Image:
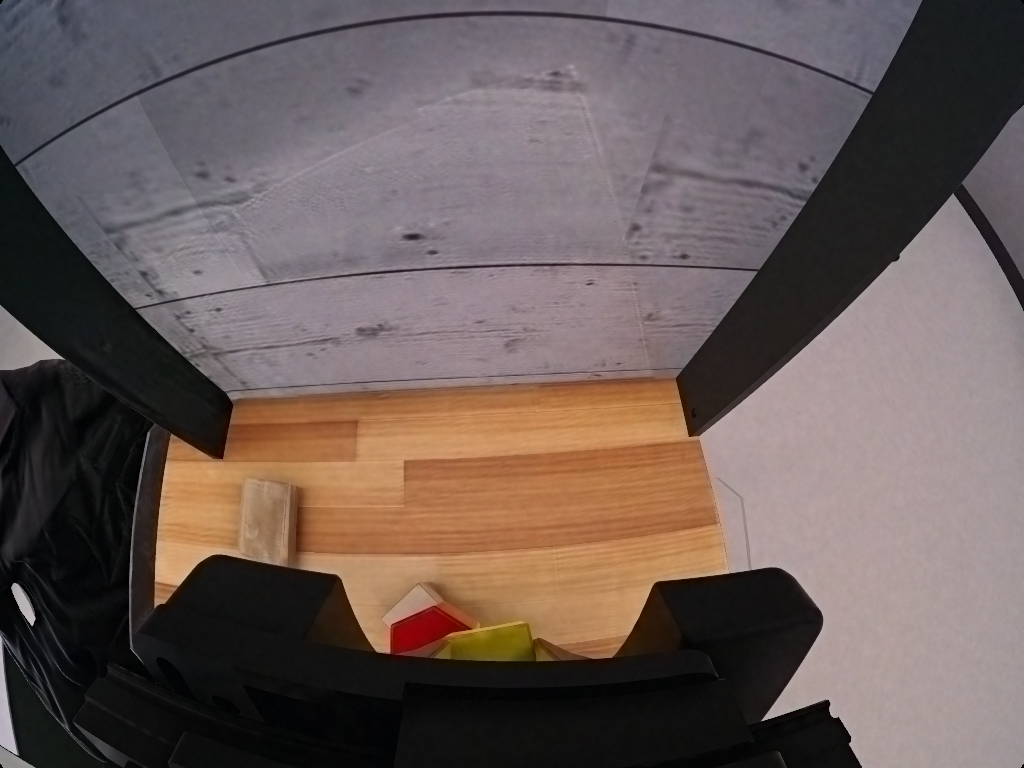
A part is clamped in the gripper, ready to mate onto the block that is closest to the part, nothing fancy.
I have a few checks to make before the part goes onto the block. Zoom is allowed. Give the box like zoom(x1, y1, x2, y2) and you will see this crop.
zoom(360, 398, 730, 768)
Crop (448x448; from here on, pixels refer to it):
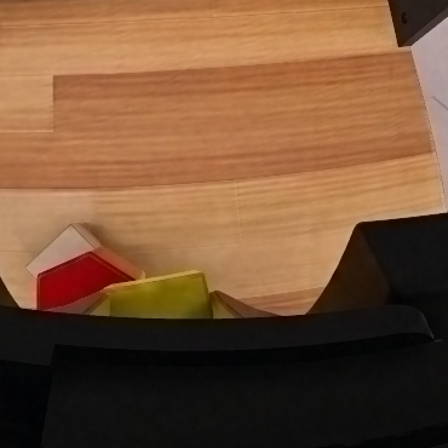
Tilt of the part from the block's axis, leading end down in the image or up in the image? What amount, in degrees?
5° down
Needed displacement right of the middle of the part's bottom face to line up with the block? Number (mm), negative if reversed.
-26.2
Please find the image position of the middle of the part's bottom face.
(162,320)
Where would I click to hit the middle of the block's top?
(87,308)
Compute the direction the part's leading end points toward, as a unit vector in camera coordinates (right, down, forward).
[-0.04, 0.49, 0.87]
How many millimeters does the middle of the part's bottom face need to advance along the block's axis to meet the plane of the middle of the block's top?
Hard to tell from nearly end-on: probably 12 to 33 mm. A look from the side would help.
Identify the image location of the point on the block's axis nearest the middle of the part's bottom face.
(79,317)
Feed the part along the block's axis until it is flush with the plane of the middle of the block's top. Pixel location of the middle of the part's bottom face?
(162,310)
